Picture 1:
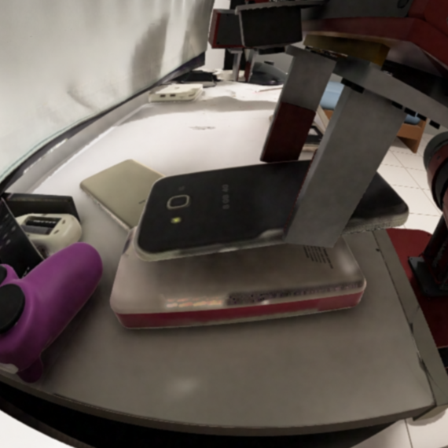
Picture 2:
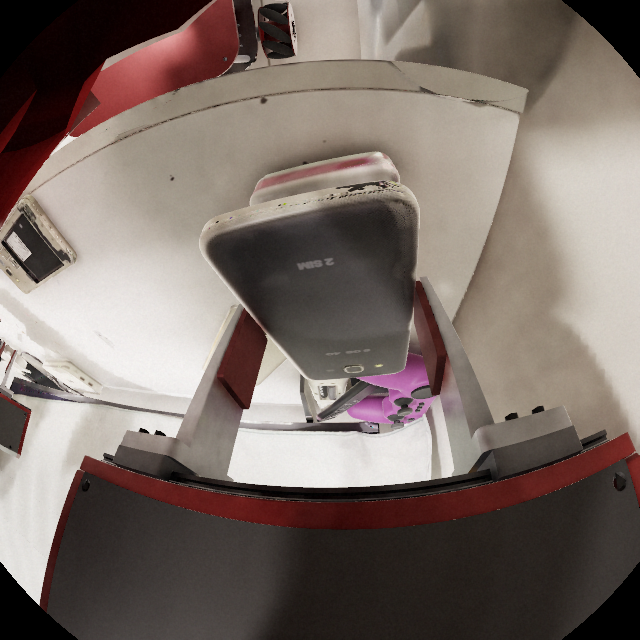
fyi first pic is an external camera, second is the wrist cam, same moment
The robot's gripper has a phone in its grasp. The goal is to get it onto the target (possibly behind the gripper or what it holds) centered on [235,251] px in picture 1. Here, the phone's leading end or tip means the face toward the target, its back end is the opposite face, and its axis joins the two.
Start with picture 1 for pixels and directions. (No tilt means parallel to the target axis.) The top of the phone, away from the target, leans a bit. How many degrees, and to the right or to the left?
7° to the left
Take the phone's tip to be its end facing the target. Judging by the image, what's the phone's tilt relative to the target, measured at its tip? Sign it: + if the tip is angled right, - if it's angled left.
7°
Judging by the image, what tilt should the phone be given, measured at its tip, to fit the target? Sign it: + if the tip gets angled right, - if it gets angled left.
-7°
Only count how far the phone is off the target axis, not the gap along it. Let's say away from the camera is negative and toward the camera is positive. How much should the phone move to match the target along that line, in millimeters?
+7 mm
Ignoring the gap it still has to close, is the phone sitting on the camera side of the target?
No
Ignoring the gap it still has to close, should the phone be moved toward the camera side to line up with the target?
Yes
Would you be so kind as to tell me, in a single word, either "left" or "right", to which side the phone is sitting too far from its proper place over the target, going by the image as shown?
right
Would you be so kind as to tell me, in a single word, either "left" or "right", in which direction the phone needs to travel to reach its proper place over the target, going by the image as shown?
left
